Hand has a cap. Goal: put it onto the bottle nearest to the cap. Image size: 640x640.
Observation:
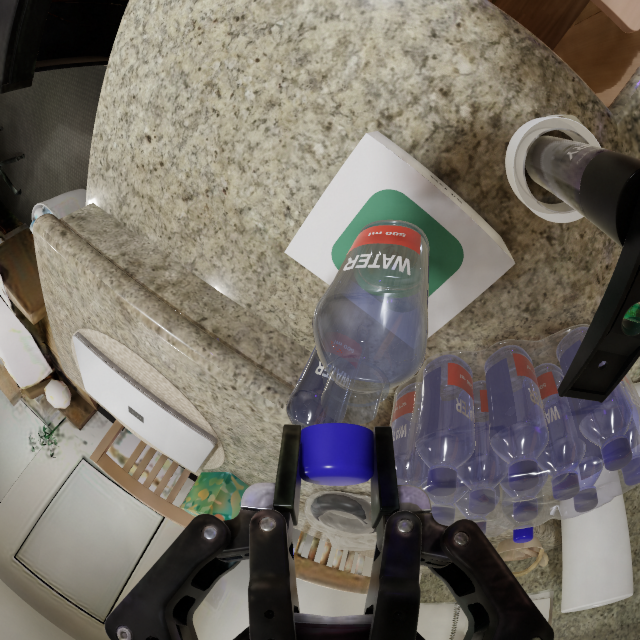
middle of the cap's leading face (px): [336, 435]
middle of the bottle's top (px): [347, 407]
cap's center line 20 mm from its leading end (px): [335, 481]
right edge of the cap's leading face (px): [373, 435]
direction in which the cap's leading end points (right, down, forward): [0.04, -0.78, 0.62]
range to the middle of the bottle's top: 13.9 cm
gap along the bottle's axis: 12.7 mm
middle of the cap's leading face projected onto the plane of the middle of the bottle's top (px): [344, 412]
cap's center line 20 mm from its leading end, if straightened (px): [322, 476]
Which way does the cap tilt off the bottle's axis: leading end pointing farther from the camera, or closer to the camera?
closer
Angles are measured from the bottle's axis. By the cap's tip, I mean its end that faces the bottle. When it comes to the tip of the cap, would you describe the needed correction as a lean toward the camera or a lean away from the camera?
Away
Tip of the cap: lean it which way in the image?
Right
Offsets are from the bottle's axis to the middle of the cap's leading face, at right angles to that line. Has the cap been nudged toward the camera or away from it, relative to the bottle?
Away from it
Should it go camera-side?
Yes.
